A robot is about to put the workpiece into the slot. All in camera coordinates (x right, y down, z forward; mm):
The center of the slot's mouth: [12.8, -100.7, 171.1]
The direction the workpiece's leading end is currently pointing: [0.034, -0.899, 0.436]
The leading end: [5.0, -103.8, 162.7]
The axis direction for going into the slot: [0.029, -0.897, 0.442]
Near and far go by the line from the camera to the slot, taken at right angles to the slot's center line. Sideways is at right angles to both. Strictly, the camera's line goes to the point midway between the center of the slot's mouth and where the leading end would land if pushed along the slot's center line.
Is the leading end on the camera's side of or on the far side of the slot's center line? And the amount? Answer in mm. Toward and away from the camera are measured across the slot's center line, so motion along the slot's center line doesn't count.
9.3 mm to the camera's side
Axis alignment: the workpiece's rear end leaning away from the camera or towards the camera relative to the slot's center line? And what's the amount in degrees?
0.4 deg away
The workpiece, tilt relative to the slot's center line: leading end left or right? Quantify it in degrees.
0.3 deg right
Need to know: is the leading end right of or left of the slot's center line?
left
